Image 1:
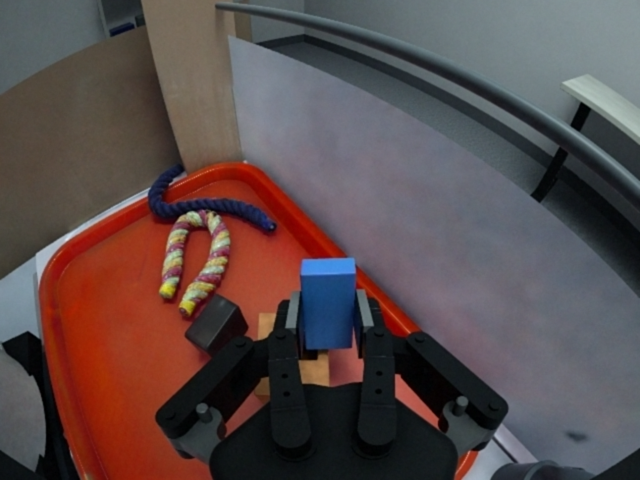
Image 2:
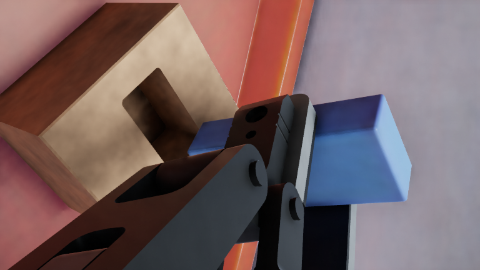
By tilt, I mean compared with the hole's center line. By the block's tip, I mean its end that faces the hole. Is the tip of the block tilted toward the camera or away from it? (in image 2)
toward
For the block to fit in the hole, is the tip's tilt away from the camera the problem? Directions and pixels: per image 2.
No
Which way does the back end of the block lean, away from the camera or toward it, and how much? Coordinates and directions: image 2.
Away from the camera, 10 degrees.
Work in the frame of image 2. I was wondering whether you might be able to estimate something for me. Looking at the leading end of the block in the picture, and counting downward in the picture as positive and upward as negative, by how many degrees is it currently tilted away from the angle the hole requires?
+20°
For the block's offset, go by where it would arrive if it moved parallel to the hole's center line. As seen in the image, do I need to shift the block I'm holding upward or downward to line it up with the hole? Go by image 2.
upward
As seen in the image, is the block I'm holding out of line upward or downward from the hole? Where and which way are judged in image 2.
downward
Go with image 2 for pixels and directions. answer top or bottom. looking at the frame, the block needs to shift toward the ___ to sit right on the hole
top
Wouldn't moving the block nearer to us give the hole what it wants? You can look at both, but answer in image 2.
Yes
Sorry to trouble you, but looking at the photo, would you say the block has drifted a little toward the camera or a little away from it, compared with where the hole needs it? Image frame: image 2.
away
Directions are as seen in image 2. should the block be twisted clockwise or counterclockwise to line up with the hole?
counterclockwise
